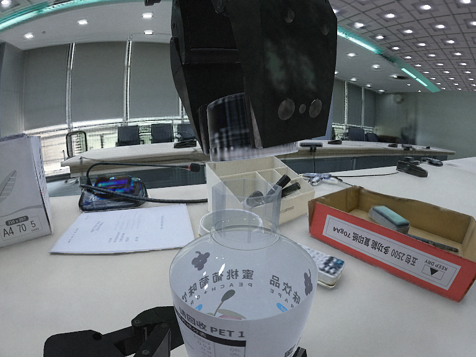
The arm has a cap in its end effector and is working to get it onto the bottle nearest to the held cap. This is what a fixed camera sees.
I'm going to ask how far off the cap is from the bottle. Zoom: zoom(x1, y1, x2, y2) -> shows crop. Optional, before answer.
zoom(180, 90, 340, 250)
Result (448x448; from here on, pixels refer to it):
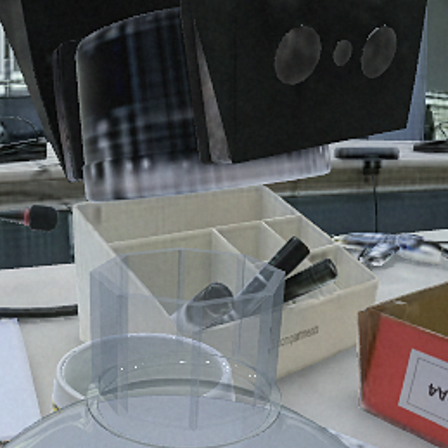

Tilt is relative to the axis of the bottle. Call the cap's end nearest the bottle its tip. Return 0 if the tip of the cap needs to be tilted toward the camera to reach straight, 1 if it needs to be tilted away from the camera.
1
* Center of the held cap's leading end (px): (209, 185)
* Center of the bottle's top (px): (189, 271)
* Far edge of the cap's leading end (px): (209, 181)
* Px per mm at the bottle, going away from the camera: 2.2
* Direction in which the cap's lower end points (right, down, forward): [0.13, 0.98, 0.13]
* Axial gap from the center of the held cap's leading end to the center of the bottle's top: 12 mm
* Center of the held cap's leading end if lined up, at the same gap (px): (191, 185)
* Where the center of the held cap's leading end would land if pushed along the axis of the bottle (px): (207, 270)
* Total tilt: 10°
